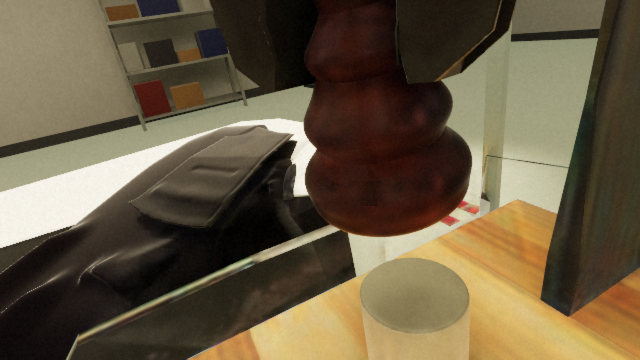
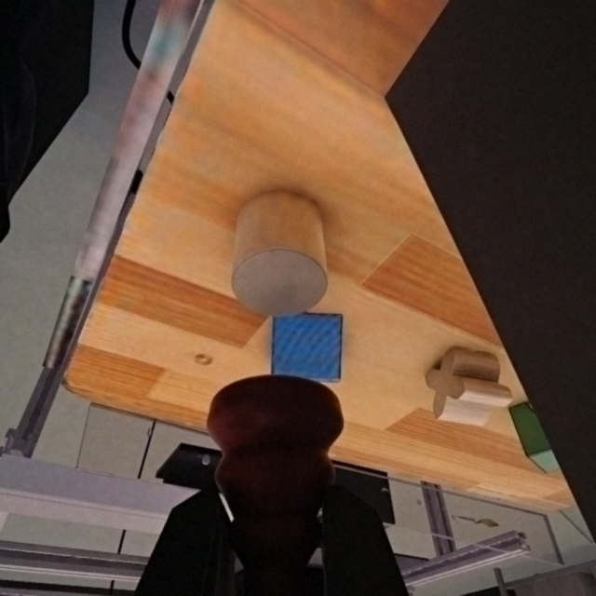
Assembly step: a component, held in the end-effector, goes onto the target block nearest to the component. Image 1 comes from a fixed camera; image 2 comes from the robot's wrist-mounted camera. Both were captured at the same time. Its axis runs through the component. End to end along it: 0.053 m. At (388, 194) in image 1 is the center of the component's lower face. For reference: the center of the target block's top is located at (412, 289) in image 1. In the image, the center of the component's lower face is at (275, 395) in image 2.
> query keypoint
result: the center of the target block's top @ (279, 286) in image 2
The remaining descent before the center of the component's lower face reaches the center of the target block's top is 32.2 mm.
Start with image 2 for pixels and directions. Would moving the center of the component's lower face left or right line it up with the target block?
Right
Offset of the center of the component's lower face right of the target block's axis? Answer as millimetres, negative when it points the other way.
-0.9
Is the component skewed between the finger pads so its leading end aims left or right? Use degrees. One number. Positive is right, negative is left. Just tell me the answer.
0
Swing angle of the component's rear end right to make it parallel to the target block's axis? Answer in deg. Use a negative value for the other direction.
0
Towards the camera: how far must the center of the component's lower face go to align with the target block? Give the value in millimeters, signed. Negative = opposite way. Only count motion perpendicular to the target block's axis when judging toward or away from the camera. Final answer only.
7.0
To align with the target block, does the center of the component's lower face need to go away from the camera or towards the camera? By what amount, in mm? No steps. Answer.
Towards, 7.0 mm
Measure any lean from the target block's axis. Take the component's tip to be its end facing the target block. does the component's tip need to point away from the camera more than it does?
yes
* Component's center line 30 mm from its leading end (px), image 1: (365, 55)
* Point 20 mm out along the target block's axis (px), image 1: (407, 226)
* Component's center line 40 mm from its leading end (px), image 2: (275, 580)
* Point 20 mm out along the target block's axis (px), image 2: (279, 340)
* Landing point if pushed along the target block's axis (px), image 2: (276, 302)
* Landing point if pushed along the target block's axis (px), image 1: (398, 305)
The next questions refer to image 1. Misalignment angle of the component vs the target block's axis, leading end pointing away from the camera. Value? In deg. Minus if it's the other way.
8
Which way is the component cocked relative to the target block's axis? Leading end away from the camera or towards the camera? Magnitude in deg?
Away, 8 degrees
